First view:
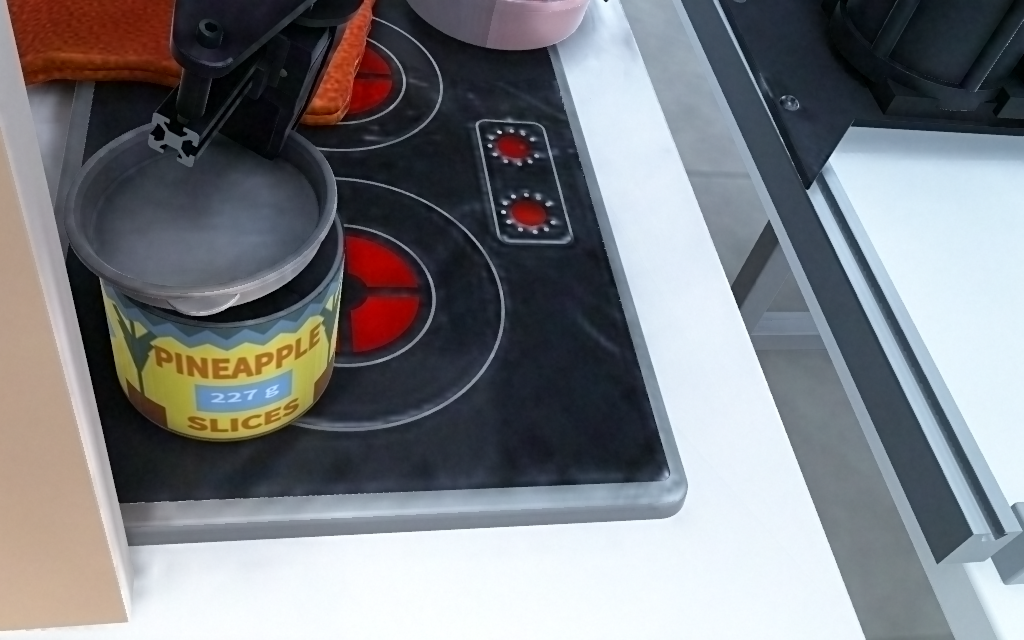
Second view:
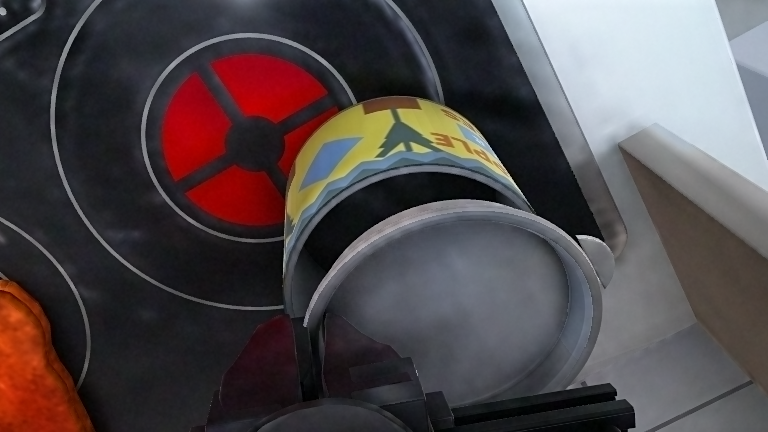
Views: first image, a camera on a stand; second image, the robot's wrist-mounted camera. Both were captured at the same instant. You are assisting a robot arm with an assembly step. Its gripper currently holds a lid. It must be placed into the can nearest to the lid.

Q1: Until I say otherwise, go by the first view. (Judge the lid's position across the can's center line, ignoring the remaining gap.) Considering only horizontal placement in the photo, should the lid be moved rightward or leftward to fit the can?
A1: It should be moved rightward.
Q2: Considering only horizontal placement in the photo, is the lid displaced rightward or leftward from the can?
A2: It's displaced leftward.
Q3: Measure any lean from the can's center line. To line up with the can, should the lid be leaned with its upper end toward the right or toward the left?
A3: Its upper end should be leaned toward the right.
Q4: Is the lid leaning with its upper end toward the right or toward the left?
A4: Its upper end is leaning toward the left.
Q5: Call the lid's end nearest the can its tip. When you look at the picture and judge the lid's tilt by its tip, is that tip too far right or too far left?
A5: The tip is too far right.
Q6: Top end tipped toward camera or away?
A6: away
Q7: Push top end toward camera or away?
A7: toward
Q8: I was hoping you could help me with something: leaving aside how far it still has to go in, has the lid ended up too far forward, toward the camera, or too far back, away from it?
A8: forward
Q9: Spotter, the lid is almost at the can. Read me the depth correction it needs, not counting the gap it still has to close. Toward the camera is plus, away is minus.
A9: -3.2 mm
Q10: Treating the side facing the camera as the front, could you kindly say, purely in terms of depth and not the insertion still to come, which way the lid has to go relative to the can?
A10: Toward the back
